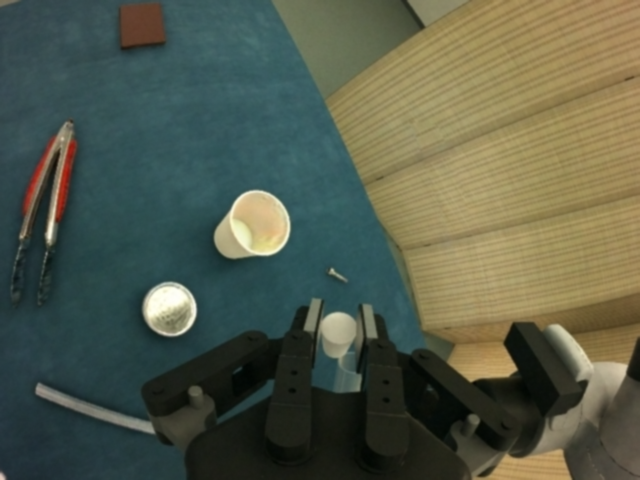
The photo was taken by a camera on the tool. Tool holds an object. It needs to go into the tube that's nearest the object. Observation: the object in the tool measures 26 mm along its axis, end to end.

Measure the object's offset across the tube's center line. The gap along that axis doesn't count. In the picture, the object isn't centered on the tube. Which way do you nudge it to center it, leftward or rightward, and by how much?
Rightward, 13.3 mm
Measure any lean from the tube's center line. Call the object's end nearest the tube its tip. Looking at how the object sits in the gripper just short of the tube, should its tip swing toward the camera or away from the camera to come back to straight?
Its tip should swing 22° toward the camera.
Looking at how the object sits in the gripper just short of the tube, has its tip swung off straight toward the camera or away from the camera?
Its tip has swung 22° away from the camera.
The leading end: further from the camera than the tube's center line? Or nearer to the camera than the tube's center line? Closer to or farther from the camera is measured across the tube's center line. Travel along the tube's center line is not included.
nearer
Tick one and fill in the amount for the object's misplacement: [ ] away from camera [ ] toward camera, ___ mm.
Toward camera, 7.3 mm
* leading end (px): (335, 347)
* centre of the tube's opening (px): (353, 361)
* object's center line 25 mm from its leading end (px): (339, 328)
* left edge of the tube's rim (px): (339, 359)
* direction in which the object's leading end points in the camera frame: [-0.05, 0.72, 0.69]
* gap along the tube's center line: 16.7 mm
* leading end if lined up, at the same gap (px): (357, 343)
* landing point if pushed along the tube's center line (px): (332, 366)
